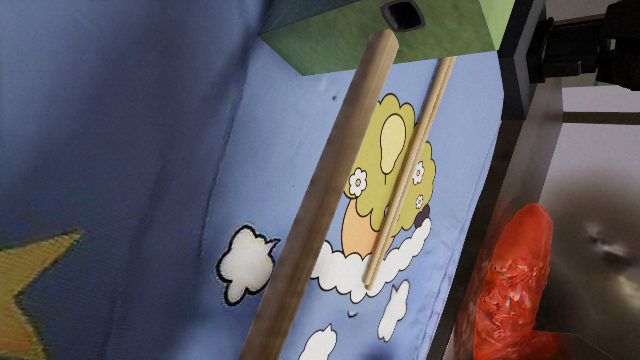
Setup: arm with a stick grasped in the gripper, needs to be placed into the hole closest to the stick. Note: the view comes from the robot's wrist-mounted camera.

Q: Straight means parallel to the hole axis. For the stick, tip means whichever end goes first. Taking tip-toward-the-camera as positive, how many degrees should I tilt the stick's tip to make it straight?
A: 6 degrees
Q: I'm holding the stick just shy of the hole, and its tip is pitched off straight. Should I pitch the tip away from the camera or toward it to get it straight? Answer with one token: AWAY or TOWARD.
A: TOWARD
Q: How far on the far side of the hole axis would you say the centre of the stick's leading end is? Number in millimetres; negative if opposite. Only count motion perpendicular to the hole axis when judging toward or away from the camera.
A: -3
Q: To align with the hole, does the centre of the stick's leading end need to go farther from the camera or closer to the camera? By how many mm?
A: 3 mm farther
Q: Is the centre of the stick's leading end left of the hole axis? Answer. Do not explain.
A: yes
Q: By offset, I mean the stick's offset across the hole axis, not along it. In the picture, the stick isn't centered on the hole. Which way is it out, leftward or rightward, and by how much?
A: Leftward, 2 mm
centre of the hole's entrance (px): (402, 16)
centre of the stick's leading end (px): (385, 37)
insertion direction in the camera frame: [0.37, -0.92, 0.15]
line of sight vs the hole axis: 50°
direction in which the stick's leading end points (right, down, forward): [0.36, -0.90, 0.25]
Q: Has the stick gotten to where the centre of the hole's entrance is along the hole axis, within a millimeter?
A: no
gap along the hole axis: 10 mm
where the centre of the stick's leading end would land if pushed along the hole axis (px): (398, 5)
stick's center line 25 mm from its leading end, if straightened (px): (350, 125)
